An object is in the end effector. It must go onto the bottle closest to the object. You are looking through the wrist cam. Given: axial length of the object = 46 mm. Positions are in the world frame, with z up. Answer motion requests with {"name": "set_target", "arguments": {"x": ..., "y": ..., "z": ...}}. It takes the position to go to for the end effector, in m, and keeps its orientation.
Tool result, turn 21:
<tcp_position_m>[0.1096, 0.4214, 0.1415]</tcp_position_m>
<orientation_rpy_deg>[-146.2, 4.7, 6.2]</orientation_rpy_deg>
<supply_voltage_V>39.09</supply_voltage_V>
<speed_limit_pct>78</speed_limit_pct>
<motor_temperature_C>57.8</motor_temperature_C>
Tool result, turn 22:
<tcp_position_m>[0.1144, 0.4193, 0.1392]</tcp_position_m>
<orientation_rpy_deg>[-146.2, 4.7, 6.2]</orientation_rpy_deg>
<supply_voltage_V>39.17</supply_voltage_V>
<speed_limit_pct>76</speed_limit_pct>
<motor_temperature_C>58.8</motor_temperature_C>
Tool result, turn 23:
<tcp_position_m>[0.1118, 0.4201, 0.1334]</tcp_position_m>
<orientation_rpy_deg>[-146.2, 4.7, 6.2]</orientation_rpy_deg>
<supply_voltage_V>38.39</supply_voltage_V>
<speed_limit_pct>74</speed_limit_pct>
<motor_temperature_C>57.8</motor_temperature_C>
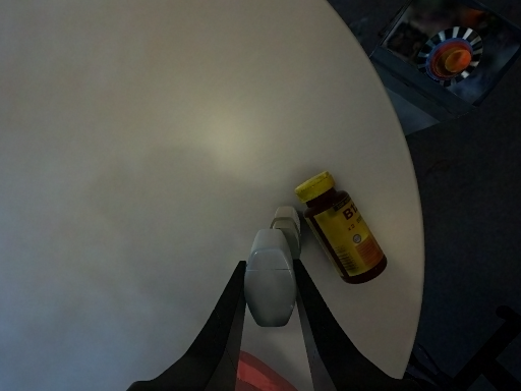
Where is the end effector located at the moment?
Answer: [0.1118, 0.4201, 0.1334]
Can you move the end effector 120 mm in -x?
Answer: {"name": "set_target", "arguments": {"x": -0.0082, "y": 0.4201, "z": 0.1334}}
